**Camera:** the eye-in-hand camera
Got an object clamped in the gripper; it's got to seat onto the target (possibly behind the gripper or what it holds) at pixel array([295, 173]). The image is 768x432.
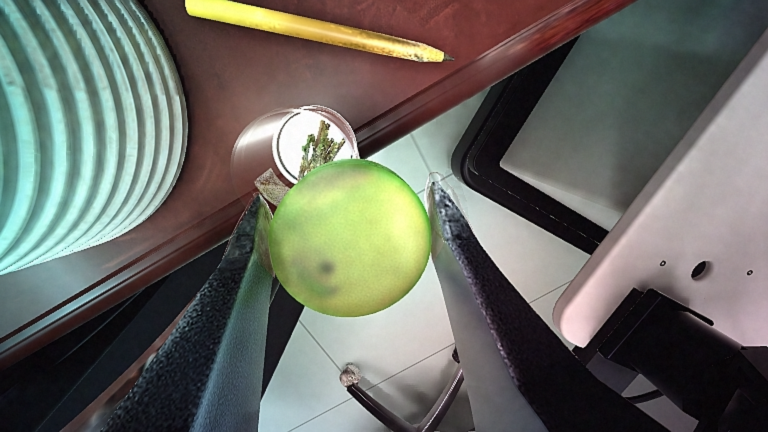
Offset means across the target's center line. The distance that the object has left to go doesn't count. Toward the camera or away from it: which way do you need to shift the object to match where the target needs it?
Toward
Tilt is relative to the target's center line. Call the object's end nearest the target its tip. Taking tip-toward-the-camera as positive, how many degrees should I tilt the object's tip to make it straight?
4 degrees
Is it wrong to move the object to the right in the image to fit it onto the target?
Yes
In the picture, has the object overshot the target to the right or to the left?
It has overshot to the right.
